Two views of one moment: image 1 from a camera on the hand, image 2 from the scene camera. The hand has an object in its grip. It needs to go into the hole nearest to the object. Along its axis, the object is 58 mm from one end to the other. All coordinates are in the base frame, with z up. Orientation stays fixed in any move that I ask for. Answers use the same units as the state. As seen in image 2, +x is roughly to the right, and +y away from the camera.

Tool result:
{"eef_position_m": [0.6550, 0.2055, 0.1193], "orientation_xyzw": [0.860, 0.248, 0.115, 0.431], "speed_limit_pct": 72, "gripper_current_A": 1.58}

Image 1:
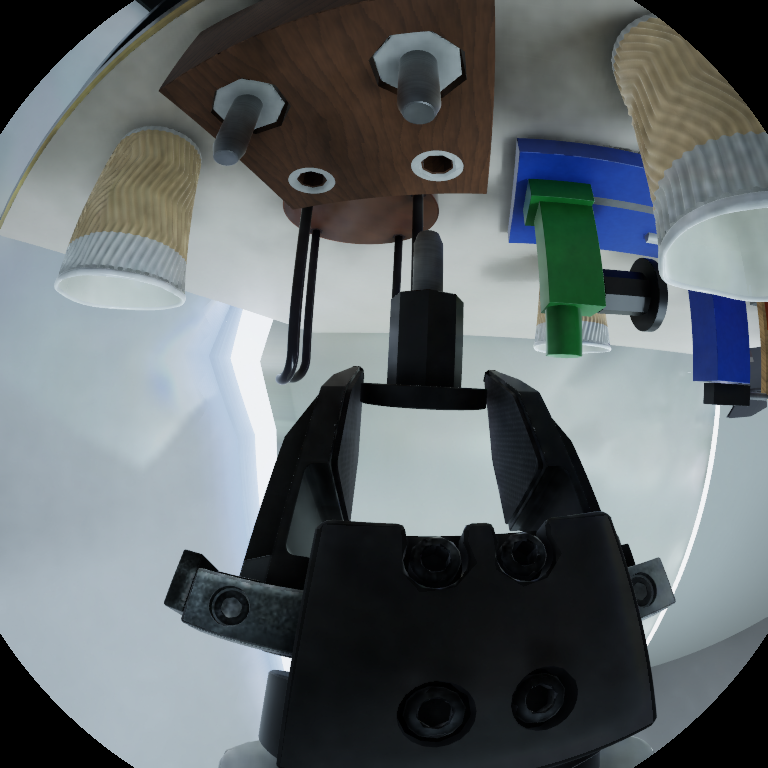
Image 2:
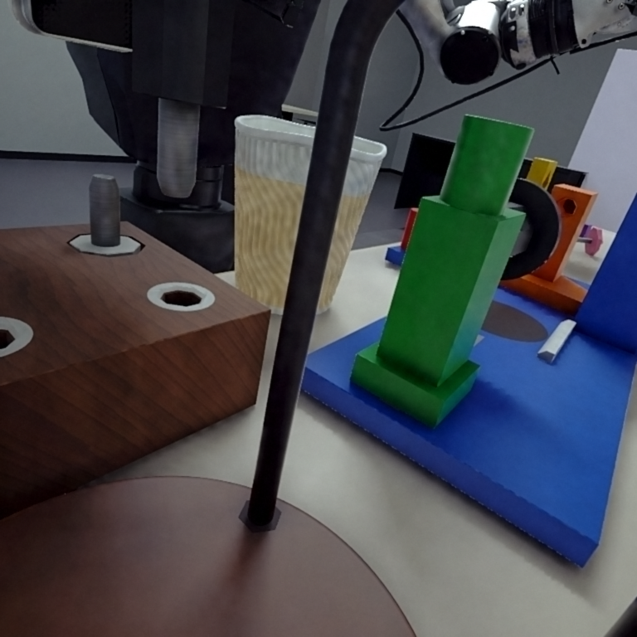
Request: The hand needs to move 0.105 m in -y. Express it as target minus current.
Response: [0.0000, -0.1050, 0.0000]
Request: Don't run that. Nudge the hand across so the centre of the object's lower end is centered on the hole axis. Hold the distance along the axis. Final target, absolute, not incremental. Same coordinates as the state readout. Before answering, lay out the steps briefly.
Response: Now at [0.6550, 0.2055, 0.1193]
Move by [0.0030, 0.0017, 0.0000]
x: 0.6550 + 0.0030 = 0.6580
y: 0.2055 + 0.0017 = 0.2072
z: 0.1193 + 0.0000 = 0.1193
Answer: [0.6580, 0.2072, 0.1193]
